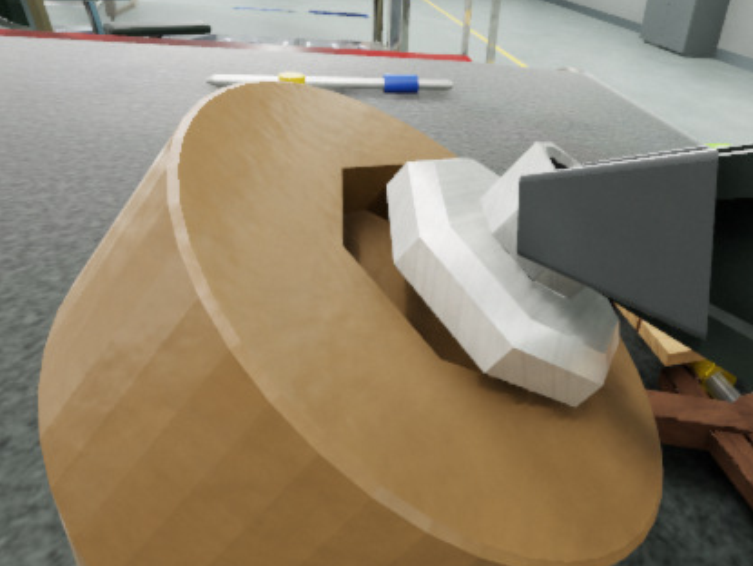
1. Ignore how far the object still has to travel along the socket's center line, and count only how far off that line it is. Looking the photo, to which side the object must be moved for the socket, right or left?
Left
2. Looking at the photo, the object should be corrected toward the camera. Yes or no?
No
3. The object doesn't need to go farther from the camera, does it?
Yes, it does.
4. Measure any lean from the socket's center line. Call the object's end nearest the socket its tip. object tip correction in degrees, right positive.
2
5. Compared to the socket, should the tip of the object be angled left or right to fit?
Right.
